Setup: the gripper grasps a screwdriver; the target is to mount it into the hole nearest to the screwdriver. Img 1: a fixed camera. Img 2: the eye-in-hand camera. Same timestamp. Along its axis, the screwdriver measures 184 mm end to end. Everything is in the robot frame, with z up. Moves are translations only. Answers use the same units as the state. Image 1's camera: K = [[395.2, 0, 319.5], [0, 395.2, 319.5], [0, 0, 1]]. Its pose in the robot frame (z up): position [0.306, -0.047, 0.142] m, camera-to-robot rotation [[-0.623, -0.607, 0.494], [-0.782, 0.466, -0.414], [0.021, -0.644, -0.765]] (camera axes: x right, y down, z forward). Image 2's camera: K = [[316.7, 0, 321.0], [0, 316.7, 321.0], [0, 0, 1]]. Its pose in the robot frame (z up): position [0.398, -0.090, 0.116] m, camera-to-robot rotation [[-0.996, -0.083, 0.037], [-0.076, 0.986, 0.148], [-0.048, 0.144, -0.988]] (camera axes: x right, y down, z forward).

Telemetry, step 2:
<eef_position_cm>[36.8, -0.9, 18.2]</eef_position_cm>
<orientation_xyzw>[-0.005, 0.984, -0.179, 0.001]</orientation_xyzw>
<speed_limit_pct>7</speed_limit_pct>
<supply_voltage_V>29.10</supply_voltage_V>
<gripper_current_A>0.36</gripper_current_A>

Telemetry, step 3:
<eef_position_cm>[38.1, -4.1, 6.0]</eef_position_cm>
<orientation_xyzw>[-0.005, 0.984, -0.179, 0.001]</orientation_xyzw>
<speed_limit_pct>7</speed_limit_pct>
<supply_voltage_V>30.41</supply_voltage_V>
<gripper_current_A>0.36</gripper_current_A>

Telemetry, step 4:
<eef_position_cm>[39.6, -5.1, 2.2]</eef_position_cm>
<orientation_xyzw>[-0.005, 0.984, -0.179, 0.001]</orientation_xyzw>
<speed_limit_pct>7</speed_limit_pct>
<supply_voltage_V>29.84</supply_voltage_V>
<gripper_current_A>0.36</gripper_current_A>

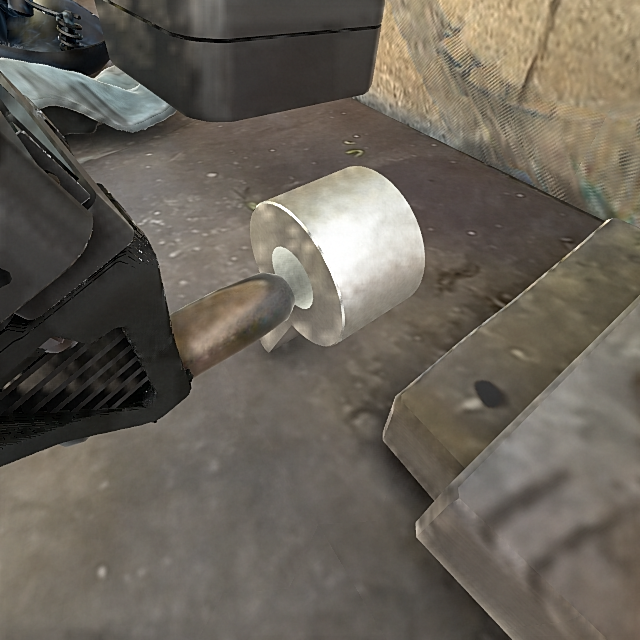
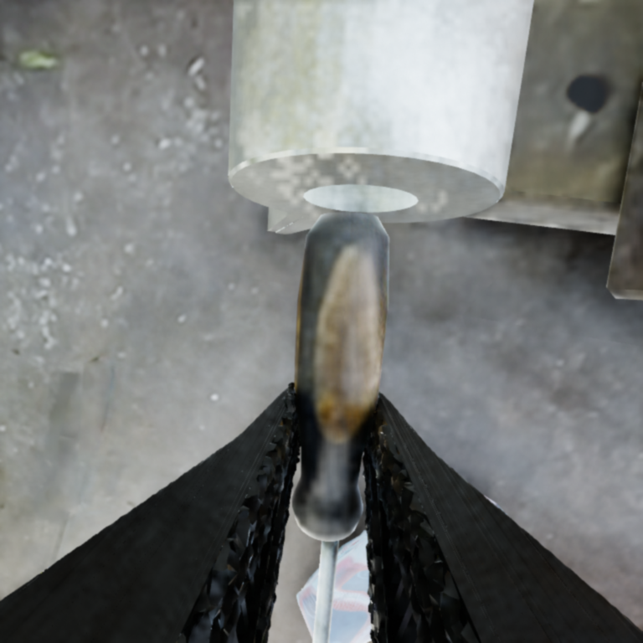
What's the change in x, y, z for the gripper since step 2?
[2.8, -4.2, -16.0]
